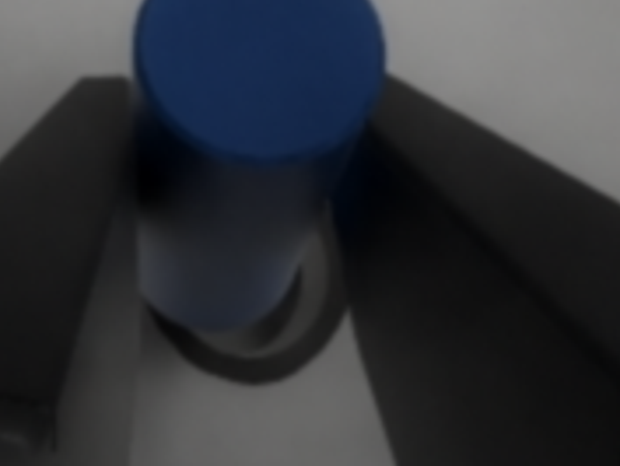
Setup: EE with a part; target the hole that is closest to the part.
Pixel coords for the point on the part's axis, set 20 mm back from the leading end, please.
(225, 183)
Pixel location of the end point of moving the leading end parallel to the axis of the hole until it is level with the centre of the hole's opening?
(199, 249)
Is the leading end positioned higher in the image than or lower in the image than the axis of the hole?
higher
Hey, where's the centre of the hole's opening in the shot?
(248, 267)
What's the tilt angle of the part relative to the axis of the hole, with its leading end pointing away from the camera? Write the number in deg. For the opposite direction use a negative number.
+11
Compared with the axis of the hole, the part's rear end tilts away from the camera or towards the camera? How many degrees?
11 deg towards
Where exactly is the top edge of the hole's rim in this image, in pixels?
(228, 180)
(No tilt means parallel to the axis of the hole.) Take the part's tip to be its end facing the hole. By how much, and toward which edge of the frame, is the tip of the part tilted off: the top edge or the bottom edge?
13° toward the bottom edge
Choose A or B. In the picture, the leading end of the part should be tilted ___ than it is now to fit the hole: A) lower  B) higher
B
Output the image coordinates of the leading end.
(211, 246)
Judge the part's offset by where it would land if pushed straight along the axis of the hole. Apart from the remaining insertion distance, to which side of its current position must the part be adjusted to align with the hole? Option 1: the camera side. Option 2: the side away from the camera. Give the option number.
2
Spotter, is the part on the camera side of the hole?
Yes
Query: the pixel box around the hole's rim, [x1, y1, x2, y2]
[164, 180, 329, 357]
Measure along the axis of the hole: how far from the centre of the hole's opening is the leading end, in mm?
4.2 mm
